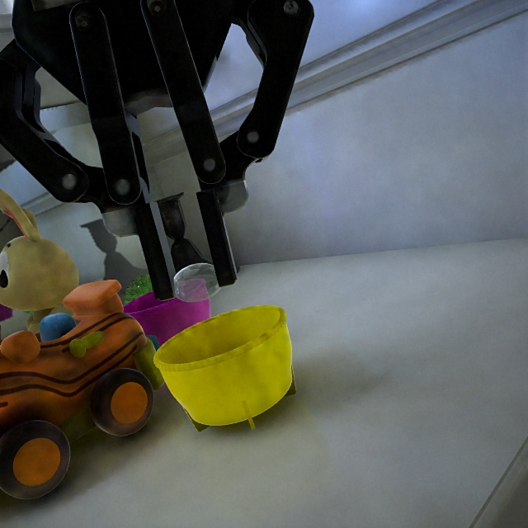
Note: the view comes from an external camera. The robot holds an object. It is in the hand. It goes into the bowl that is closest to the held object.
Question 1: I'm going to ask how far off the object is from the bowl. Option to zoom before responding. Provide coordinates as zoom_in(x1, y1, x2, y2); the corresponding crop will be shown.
zoom_in(90, 190, 350, 450)
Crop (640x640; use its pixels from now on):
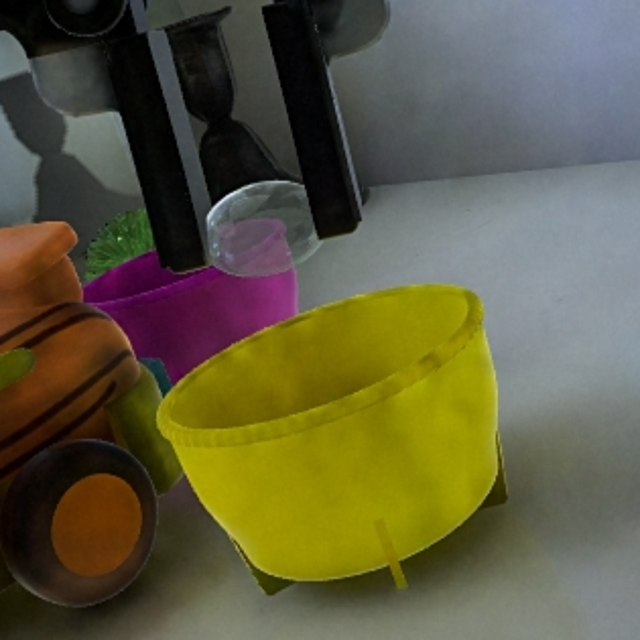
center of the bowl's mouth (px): (318, 351)
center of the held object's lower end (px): (268, 239)
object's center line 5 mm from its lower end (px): (261, 216)
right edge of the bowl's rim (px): (464, 296)
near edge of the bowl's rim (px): (336, 399)
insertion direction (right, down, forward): [0.31, 0.93, 0.19]
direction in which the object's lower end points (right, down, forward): [0.18, 0.78, 0.60]
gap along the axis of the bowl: 23.0 mm
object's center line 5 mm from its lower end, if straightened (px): (258, 211)
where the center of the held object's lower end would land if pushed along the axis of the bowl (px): (315, 366)
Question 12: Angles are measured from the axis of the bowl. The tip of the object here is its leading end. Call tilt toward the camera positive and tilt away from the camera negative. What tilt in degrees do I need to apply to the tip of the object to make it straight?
+26°
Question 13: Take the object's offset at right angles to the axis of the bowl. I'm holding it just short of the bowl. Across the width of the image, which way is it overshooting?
To the left.
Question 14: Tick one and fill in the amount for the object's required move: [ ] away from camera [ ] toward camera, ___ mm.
Away from camera, 7.4 mm
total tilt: 27°
